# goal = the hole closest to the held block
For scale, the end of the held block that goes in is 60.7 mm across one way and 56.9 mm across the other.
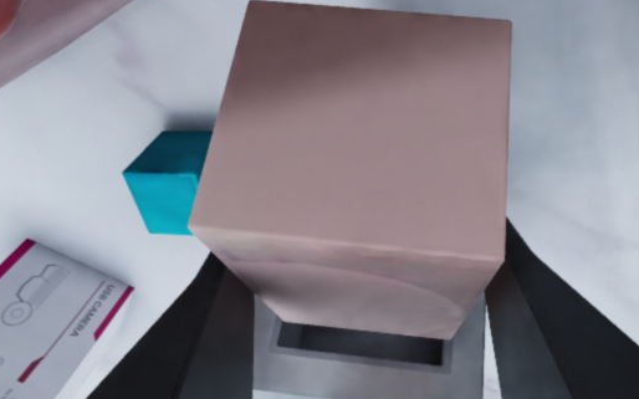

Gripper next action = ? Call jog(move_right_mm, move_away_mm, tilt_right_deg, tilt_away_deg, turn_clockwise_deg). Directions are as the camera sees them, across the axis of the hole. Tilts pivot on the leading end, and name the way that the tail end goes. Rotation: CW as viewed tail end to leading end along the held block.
jog(-3.7, -5.0, -1, 9, 1)
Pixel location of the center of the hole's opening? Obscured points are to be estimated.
(370, 282)
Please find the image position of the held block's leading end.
(375, 255)
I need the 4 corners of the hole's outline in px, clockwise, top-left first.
(308, 212), (454, 225), (443, 366), (276, 346)
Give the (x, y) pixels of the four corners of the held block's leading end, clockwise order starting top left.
(309, 180), (460, 194), (451, 340), (283, 322)
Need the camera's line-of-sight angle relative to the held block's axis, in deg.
17
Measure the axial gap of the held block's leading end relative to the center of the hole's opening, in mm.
13
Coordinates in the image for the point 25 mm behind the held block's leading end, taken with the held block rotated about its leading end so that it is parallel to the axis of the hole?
(371, 222)
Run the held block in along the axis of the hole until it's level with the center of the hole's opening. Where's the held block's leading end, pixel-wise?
(377, 269)
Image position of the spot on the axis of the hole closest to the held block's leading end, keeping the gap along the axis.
(367, 269)
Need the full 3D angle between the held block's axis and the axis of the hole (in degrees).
9
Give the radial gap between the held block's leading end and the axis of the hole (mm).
6
